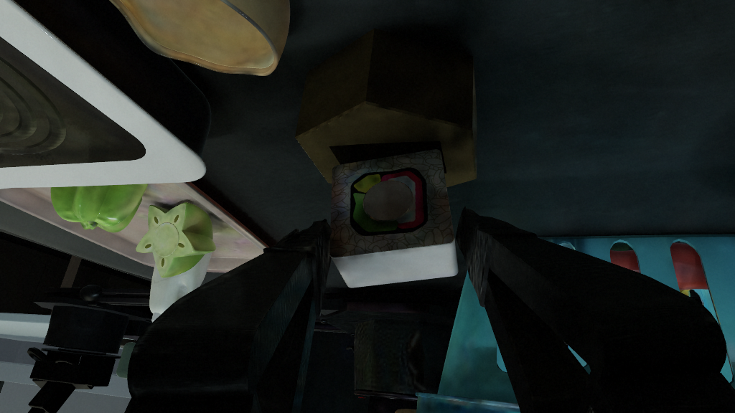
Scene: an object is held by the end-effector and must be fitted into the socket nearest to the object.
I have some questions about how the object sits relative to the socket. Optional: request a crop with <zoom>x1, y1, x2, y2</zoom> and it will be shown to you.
<zoom>300, 70, 520, 290</zoom>
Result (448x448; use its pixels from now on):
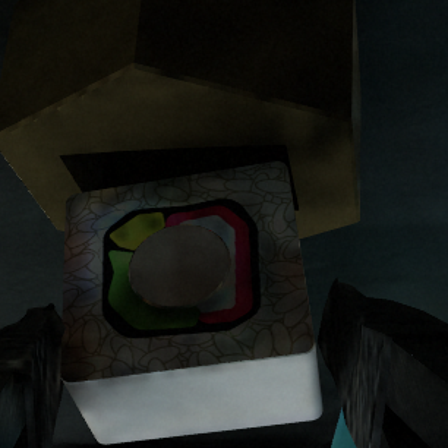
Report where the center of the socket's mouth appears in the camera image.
(182, 183)
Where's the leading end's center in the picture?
(184, 217)
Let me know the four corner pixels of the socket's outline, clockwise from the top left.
(58, 154), (285, 143), (299, 211), (97, 216)
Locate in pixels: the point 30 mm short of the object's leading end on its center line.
(194, 366)
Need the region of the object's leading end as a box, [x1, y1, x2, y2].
[65, 159, 296, 267]
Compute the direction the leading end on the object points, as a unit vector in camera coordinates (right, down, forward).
[-0.02, -0.81, 0.59]
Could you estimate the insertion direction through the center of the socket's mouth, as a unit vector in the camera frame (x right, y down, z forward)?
[0.10, -0.92, 0.39]
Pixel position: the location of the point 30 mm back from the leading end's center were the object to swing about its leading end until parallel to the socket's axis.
(170, 382)
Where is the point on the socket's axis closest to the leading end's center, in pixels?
(179, 216)
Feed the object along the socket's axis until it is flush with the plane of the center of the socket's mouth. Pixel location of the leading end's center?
(187, 184)
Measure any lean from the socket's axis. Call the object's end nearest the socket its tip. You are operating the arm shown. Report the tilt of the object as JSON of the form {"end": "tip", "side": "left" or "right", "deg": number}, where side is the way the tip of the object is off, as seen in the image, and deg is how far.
{"end": "tip", "side": "left", "deg": 7}
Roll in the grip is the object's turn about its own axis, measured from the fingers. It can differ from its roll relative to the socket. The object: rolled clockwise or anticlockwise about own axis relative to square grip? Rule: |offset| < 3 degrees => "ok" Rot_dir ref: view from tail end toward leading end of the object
Anticlockwise
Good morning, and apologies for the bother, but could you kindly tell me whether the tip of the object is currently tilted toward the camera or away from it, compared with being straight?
Away
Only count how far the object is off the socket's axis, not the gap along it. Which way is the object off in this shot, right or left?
It's off to the right.
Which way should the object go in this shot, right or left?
It should go left.
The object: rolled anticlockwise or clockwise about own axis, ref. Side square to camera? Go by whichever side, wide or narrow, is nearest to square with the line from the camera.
Anticlockwise
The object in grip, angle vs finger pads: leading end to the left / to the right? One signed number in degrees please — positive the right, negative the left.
0
